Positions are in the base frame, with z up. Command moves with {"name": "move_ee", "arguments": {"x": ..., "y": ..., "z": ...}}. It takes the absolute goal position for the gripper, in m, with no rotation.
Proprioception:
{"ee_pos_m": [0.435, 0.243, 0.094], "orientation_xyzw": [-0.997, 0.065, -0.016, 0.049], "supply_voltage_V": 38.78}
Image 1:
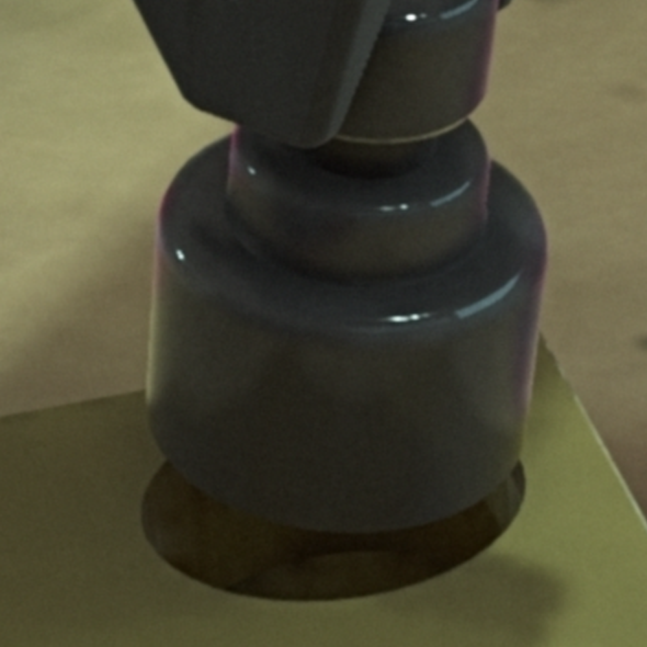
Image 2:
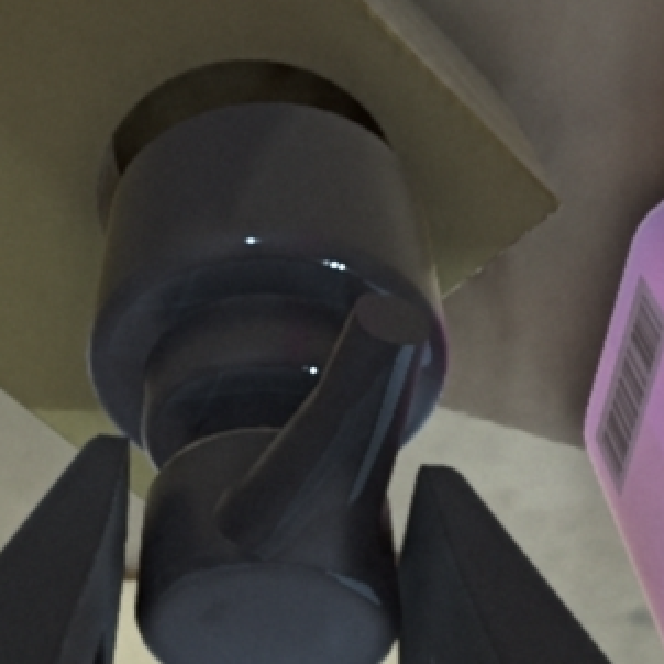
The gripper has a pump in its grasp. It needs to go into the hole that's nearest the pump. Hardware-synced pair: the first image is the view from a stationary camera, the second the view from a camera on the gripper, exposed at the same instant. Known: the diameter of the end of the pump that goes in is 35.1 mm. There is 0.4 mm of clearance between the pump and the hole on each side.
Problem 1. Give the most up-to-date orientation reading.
[-0.997, 0.065, -0.016, 0.049]
